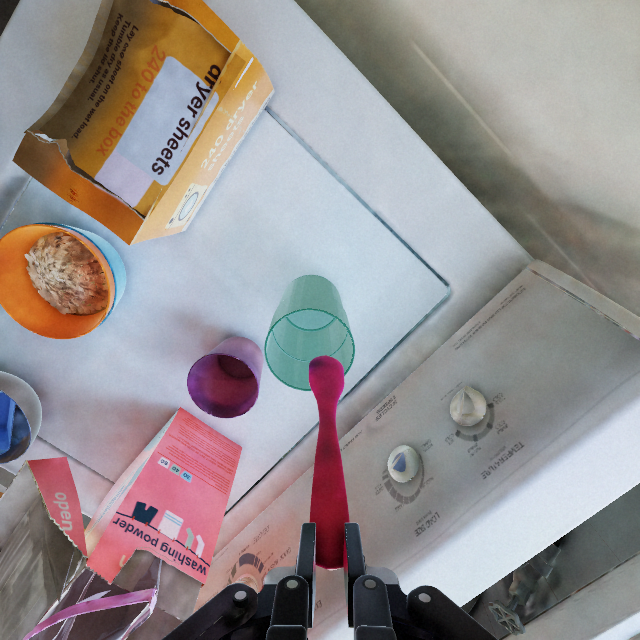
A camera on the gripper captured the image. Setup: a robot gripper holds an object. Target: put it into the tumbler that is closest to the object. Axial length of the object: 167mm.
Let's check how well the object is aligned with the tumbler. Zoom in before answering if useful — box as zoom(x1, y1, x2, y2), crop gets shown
zoom(220, 270, 410, 460)
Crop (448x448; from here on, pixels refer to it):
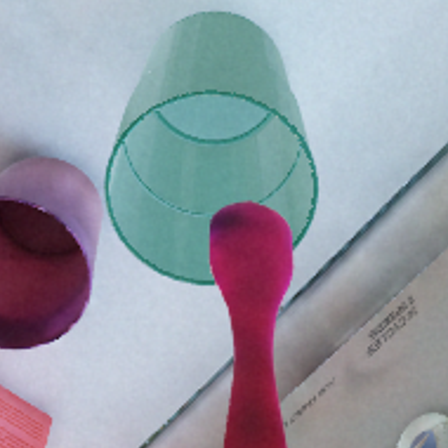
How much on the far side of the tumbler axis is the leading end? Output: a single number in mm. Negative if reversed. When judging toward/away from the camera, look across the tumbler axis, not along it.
0
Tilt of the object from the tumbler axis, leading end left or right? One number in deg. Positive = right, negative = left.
1
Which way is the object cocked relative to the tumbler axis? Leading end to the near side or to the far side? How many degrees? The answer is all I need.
8° to the near side
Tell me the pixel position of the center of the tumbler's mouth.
(211, 192)
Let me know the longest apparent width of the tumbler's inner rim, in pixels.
204
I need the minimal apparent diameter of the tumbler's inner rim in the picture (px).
183
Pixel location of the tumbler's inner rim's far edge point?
(213, 281)
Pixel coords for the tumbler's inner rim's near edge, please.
(209, 95)
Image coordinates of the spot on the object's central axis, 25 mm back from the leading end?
(251, 247)
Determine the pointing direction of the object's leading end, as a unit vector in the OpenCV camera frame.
[0.00, -0.48, 0.88]
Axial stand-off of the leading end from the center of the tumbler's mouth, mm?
11 mm
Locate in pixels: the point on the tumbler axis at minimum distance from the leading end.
(211, 205)
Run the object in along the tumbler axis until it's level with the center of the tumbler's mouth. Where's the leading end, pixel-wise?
(249, 191)
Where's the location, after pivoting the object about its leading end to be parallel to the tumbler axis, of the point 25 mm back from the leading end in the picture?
(252, 237)
